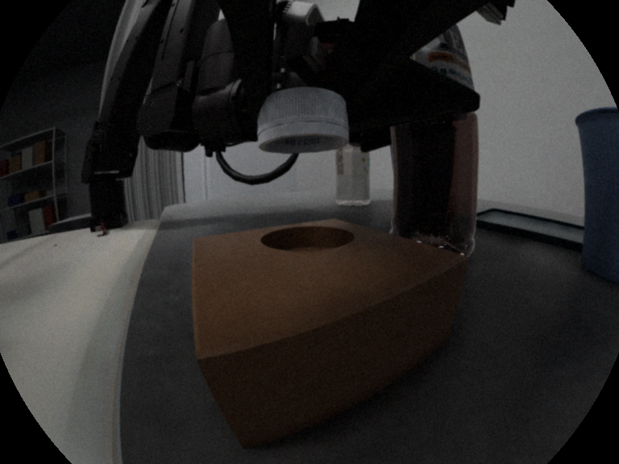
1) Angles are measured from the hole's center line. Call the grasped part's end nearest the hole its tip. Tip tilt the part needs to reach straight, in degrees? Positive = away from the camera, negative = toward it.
+4°
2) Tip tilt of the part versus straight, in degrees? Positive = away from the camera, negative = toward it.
-4°
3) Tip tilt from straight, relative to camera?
4° toward the camera.
